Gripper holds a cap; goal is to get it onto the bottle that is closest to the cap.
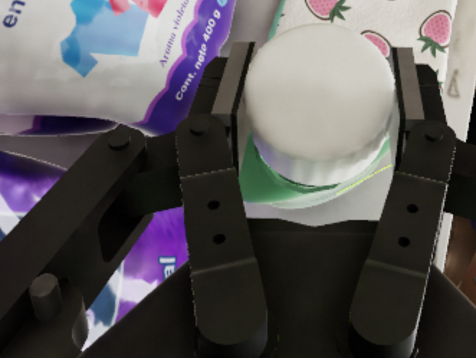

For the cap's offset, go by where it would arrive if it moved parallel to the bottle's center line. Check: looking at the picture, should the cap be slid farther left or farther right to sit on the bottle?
Farther left
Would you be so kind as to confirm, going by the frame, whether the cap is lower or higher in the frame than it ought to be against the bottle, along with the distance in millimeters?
Higher, 3.8 mm
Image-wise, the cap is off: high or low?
High
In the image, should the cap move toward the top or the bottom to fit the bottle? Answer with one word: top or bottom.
bottom
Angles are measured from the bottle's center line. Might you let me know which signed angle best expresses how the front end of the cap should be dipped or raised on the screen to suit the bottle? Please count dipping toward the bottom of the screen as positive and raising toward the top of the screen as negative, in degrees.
-10.1°
